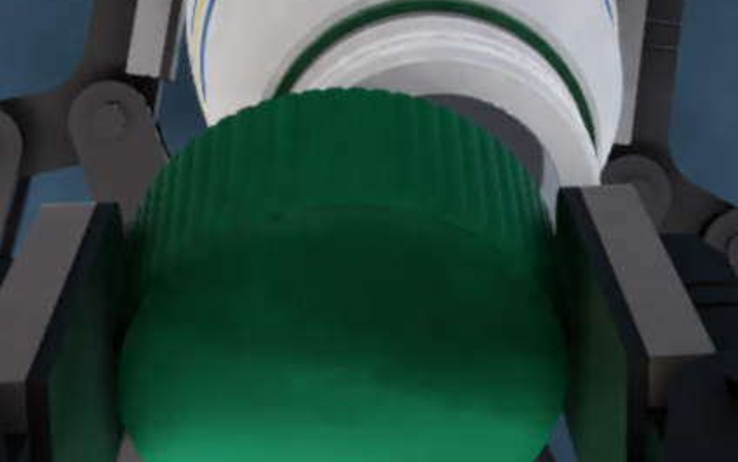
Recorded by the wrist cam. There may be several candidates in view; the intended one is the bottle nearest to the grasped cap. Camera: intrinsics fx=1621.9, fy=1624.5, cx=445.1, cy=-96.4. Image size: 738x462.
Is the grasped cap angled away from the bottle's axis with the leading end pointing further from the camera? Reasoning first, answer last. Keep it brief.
Leading end at (342, 266)
10 mm back along its center line: (344, 336)
If it were straight, that would be at (344, 312)
The difference has a component of 25.6 px further from the camera
At about 10.03 px/mm, that's 25.6 / 10.03 = 2.6 mm
Its rear end leans asin(2.6 / 10) = 15° that way, so its leading end points nearer to the camera
Final answer: No

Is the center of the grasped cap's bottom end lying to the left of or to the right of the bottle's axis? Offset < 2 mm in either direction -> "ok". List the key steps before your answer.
Leading end at (342, 266), bottle at (437, 214)
Gap along the axis ≈ 8.2 mm
Pushed straight on, it lands at (341, 232)
Its miss has a component of 97.2 px to the left
Scale that way ≈ 9.72 px/mm
Offset = 97.2 / 9.72 = 10.0 mm
Final answer: Left

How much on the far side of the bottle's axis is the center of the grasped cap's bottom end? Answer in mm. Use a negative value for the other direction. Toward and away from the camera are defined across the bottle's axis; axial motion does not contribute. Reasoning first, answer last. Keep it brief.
Leading end at (342, 266), bottle at (437, 214)
Gap along the axis ≈ 8.2 mm
Pushed straight on, it lands at (341, 232)
Its miss has a component of 6.5 px further from the camera
Scale that way ≈ 9.1 px/mm
Offset = 6.5 / 9.1 = 0.7 mm
Final answer: 0.7

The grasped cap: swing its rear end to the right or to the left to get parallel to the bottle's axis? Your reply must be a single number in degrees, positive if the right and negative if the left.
1
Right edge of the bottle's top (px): (602, 195)
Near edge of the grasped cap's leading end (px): (319, 86)
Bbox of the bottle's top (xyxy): [271, 55, 601, 367]
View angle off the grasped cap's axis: 39°
